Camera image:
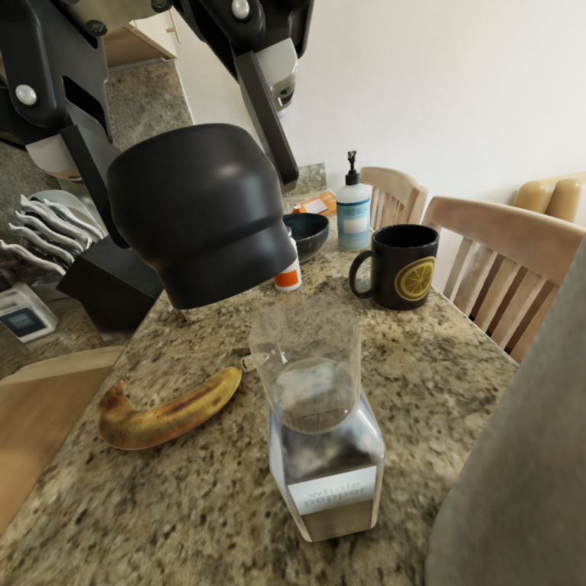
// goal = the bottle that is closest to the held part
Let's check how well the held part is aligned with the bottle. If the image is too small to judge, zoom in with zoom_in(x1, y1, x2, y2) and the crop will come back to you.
zoom_in(90, 130, 430, 470)
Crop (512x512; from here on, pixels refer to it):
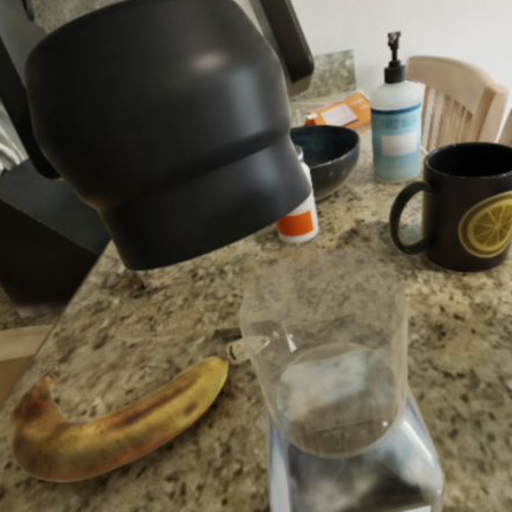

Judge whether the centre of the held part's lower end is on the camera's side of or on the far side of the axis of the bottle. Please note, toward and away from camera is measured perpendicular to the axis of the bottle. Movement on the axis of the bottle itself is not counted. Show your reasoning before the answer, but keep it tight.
Bottom at (221, 221), bottle at (320, 295)
Gap along the axis ≈ 22.4 mm
Pushed straight on, it lands at (243, 290)
Its miss has a component of 25.2 px away from the camera
Scale that way ≈ 2.39 px/mm
Offset = 25.2 / 2.39 = 10.5 mm
Answer: Far side

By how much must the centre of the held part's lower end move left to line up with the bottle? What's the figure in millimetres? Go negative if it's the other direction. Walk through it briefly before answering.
Bottom at (221, 221), bottle at (320, 295)
Gap along the axis ≈ 22.4 mm
Pushed straight on, it lands at (243, 290)
Its miss has a component of 72.5 px left
Scale that way ≈ 3.71 px/mm
Offset = 72.5 / 3.71 = 19.5 mm
Answer: -19.5

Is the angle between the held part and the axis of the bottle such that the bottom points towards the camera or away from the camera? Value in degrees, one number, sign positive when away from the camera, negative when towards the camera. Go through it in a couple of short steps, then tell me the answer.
If it were straight, the held part would be seen about 63° from end-on
It's seen about 79° from end-on
Its top leans 79 - 63 = 16° away from the camera, so its bottom points towards the camera
Answer: -16

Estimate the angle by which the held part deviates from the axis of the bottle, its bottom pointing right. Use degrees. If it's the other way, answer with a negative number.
8

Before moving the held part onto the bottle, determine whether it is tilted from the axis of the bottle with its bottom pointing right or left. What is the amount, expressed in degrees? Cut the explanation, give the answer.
Right, 8°
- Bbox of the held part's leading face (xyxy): [124, 184, 312, 271]
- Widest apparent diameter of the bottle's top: 166 px
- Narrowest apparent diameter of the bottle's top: 113 px
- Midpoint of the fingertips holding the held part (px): (193, 143)
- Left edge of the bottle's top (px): (239, 317)
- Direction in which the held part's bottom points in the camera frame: [0.33, 0.88, 0.33]
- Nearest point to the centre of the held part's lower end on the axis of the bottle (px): (307, 222)
